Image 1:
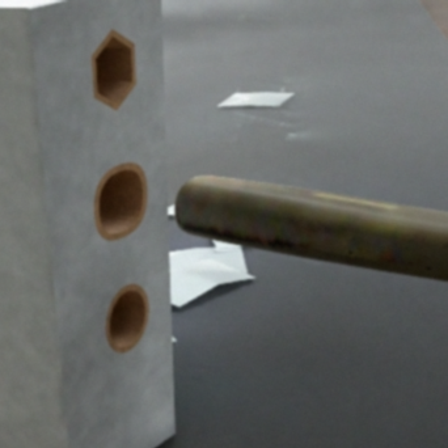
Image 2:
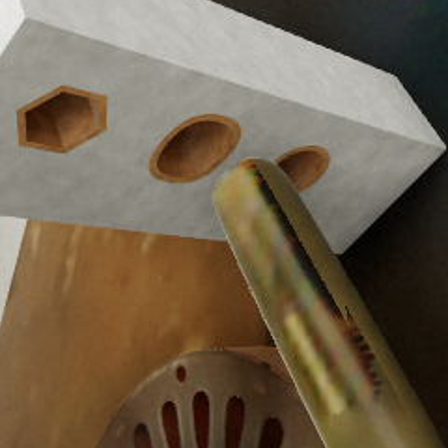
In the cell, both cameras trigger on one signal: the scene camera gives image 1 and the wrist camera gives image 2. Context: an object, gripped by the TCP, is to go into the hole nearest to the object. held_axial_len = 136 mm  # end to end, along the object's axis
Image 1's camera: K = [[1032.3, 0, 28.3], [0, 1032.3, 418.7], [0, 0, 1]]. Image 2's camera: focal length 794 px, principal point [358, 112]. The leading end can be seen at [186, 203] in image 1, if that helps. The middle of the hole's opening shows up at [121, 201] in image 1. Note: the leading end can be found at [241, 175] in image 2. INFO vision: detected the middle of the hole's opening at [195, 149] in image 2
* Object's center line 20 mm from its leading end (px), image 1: [277, 218]
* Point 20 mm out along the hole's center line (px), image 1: [207, 215]
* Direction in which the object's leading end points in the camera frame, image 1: [-0.74, -0.27, 0.62]
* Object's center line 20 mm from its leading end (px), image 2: [294, 275]
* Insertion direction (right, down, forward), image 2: [-0.45, -0.69, 0.57]
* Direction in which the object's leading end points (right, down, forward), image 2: [-0.46, -0.69, 0.56]
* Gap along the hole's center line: 11.2 mm
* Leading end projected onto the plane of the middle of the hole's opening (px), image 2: [217, 126]
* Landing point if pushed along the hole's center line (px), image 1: [139, 196]

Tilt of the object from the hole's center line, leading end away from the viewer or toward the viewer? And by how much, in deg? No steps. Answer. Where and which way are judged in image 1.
0.8° toward

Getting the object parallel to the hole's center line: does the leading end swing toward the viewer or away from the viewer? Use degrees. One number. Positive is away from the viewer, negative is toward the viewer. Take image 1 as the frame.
0.8

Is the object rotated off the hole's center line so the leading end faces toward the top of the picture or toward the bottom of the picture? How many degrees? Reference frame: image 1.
0.8° up

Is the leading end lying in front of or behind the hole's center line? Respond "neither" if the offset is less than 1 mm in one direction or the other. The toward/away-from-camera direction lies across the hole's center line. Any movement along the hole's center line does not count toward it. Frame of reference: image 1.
Behind

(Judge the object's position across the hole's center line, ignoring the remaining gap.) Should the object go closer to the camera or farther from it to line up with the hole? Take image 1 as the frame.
Closer

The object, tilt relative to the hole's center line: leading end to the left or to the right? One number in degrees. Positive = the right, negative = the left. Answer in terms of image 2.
-1.0
